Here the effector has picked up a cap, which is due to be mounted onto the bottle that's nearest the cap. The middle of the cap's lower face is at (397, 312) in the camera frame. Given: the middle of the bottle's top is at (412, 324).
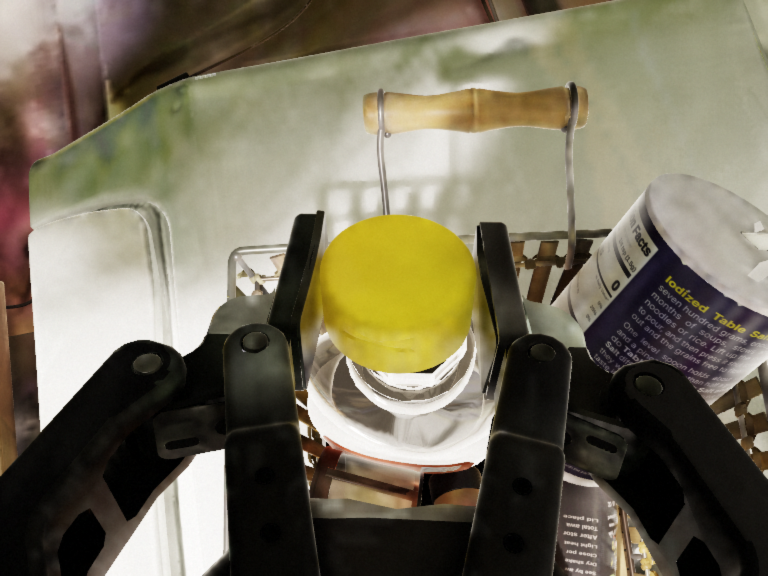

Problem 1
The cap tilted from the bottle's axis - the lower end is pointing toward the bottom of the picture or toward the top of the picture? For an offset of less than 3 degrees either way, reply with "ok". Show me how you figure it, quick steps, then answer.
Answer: Lower end at (397, 312)
10 mm back along its center line: (397, 284)
If it were straight, that would be at (397, 301)
The difference has a component of 18.3 px toward the top of the picture
At about 4.36 px/mm, that's 18.3 / 4.36 = 4.2 mm
Its rear end leans asin(4.2 / 10) = 25° that way, so its lower end points toward the bottom of the picture
Answer: down

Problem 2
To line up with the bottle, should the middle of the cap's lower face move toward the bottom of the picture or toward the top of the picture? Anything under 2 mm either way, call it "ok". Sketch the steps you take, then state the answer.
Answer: Lower end at (397, 312), bottle at (412, 324)
Gap along the axis ≈ 11.5 mm
Pushed straight on, it lands at (396, 324)
Its miss has a component of 0.6 px toward the top of the picture
Scale that way ≈ 3.91 px/mm
Offset = 0.6 / 3.91 = 0.2 mm
Answer: ok

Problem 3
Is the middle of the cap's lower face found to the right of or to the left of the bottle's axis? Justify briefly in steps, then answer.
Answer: Lower end at (397, 312), bottle at (412, 324)
Gap along the axis ≈ 11.5 mm
Pushed straight on, it lands at (396, 324)
Its miss has a component of 15.9 px left
Scale that way ≈ 4.01 px/mm
Offset = 15.9 / 4.01 = 4.0 mm
Answer: left
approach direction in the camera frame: [0.01, 0.28, 0.96]
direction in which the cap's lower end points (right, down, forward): [0.00, 0.66, 0.76]
